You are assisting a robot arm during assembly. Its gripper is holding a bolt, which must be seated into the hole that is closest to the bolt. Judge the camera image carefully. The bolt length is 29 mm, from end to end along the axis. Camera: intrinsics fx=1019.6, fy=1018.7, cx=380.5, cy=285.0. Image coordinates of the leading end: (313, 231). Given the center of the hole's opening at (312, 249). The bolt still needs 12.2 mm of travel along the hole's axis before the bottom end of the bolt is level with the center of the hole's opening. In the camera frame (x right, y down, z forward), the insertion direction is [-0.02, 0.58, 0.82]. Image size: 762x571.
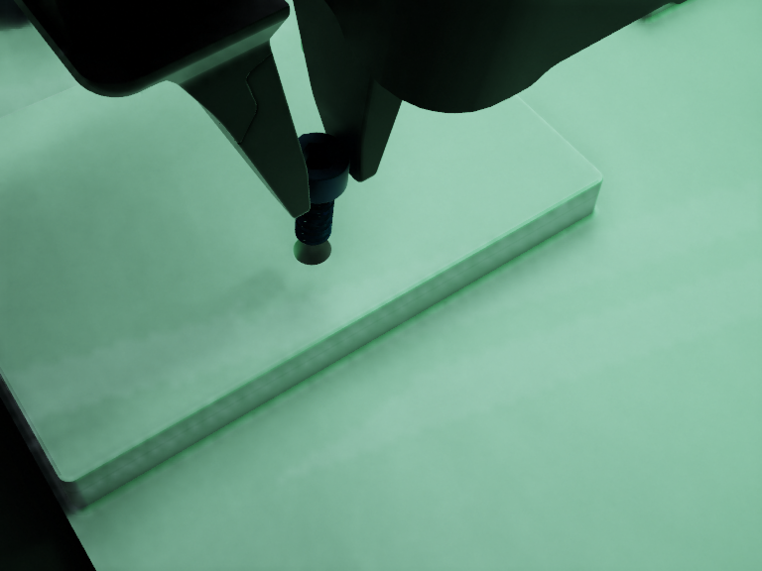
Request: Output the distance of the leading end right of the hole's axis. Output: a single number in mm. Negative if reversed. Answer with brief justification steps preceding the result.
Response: Leading end at (313, 231), hole at (312, 249)
Gap along the axis ≈ 12.2 mm
Pushed straight in, it lands at (314, 263)
Its miss has a component of 1.9 px right
Scale that way ≈ 4.21 px/mm
Offset = 1.9 / 4.21 = 0.5 mm
Answer: 0.5

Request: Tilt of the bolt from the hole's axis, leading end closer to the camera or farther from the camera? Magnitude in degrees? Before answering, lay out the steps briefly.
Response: Leading end at (313, 231)
20 mm back along its center line: (316, 178)
If it were straight, that would be at (309, 172)
The difference has a component of 6.1 px closer to the camera
At about 3.57 px/mm, that's 6.1 / 3.57 = 1.7 mm
Its upper end leans asin(1.7 / 20) = 5° that way, so its leading end points farther from the camera
Answer: Farther, 5°

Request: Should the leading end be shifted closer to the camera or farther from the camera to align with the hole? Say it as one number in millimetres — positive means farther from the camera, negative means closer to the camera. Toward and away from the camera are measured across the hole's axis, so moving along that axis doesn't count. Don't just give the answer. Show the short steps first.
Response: Leading end at (313, 231), hole at (312, 249)
Gap along the axis ≈ 12.2 mm
Pushed straight in, it lands at (314, 263)
Its miss has a component of 14.2 px closer to the camera
Scale that way ≈ 3.35 px/mm
Offset = 14.2 / 3.35 = 4.2 mm
Answer: 4.2

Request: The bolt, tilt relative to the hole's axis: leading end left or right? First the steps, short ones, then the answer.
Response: Leading end at (313, 231)
20 mm back along its center line: (316, 178)
If it were straight, that would be at (309, 172)
The difference has a component of 6.2 px right
At about 4.75 px/mm, that's 6.2 / 4.75 = 1.3 mm
Its upper end leans asin(1.3 / 20) = 4° that way, so its leading end points left
Answer: Left
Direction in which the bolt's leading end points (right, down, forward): [-0.09, 0.51, 0.86]
